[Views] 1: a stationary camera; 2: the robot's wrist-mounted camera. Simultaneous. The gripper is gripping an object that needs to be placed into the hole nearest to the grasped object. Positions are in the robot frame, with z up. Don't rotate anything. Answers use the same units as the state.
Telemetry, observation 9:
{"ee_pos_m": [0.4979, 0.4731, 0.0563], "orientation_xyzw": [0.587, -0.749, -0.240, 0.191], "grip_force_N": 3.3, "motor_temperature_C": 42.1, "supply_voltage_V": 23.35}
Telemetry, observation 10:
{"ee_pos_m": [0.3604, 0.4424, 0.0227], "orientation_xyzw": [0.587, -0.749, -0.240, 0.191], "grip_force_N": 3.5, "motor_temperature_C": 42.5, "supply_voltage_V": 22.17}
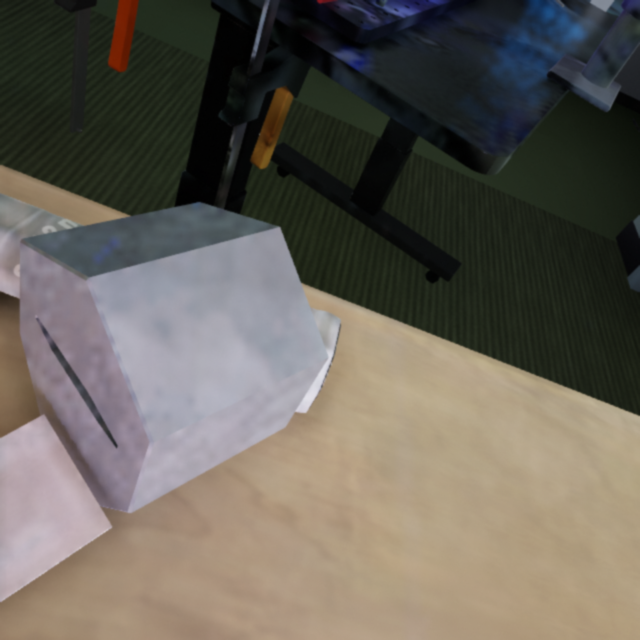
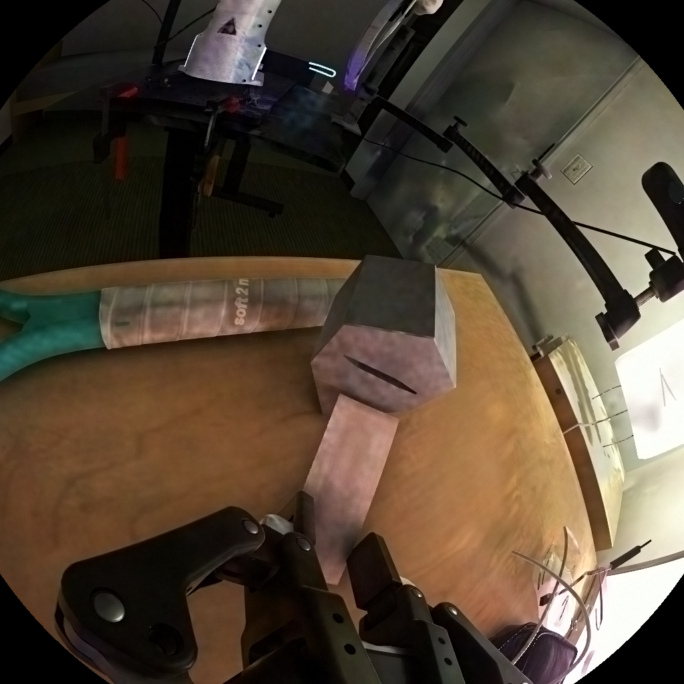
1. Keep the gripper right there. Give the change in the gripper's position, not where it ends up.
[0.0000, 0.0000, 0.0000]
